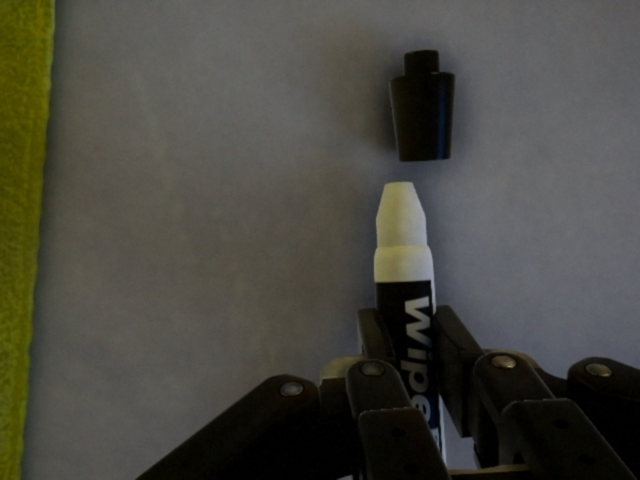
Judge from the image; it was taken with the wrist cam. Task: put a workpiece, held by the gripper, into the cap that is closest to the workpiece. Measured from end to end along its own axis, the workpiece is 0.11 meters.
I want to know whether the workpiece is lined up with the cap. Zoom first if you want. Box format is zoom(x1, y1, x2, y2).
zoom(280, 90, 510, 320)
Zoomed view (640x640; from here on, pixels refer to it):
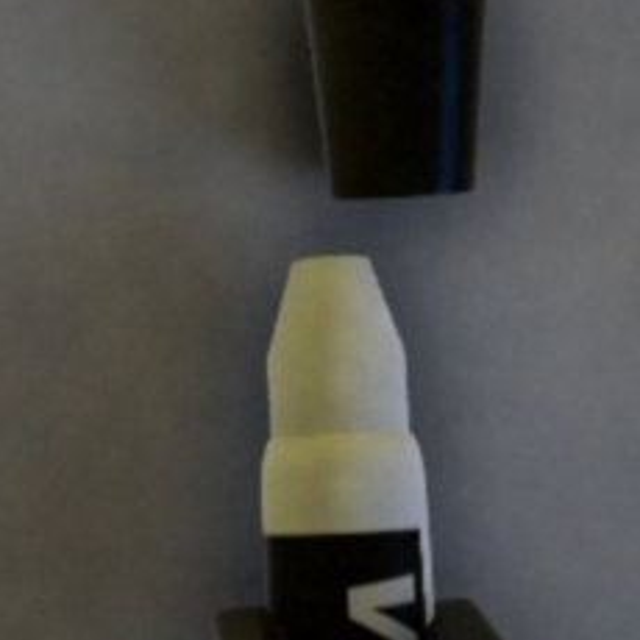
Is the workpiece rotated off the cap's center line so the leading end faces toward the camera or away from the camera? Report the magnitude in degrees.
Away, 12 degrees
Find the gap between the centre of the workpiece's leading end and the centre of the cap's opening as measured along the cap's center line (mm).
6.8 mm
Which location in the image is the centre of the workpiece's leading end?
[330, 261]
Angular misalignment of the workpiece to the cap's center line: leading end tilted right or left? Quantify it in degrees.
Left, 1 degree
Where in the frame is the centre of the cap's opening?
[402, 191]
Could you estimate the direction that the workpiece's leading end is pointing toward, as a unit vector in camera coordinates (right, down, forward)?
[-0.05, -1.00, 0.05]
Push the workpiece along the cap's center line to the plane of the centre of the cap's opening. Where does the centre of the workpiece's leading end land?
[327, 196]
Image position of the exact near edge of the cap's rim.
[403, 194]
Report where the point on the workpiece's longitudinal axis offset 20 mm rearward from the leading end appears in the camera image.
[340, 449]
